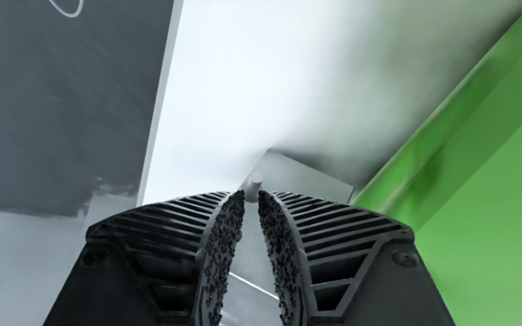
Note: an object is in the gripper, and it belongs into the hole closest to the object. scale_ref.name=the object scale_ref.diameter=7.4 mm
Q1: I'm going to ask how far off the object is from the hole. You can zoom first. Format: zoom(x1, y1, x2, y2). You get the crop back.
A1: zoom(180, 150, 310, 280)
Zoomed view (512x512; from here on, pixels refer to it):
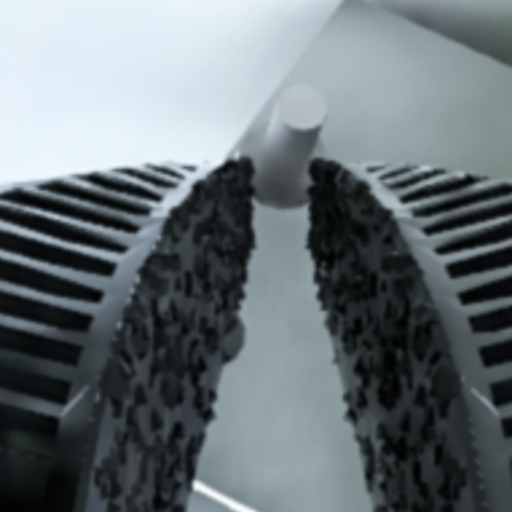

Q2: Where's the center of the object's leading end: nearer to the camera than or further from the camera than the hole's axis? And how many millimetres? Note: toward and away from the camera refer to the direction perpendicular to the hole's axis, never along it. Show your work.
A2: Leading end at (280, 173), hole at (200, 331)
Gap along the axis ≈ 25.6 mm
Pushed straight in, it lands at (238, 359)
Its miss has a component of 19.8 px nearer to the camera
Scale that way ≈ 9.14 px/mm
Offset = 19.8 / 9.14 = 2.2 mm
=> nearer, 2.2 mm

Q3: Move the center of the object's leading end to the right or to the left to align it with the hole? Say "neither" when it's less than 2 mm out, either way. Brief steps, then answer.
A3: Leading end at (280, 173), hole at (200, 331)
Gap along the axis ≈ 25.6 mm
Pushed straight in, it lands at (238, 359)
Its miss has a component of 42.5 px to the right
Scale that way ≈ 11.11 px/mm
Offset = 42.5 / 11.11 = 3.8 mm
=> left

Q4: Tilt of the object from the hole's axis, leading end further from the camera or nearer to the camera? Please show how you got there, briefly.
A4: Leading end at (280, 173)
10 mm back along its center line: (299, 113)
If it were straight, that would be at (299, 86)
The difference has a component of 23.2 px nearer to the camera
At about 9.56 px/mm, that's 23.2 / 9.56 = 2.4 mm
Its tail end leans asin(2.4 / 10) = 14° that way, so its leading end points further from the camera
=> further

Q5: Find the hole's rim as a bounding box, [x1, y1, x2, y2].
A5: [155, 295, 245, 369]

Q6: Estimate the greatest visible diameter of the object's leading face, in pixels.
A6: 93 px

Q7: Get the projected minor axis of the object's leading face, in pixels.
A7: 80 px

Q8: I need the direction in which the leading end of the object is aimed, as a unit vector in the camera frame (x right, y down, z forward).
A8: [-0.17, 0.51, 0.85]
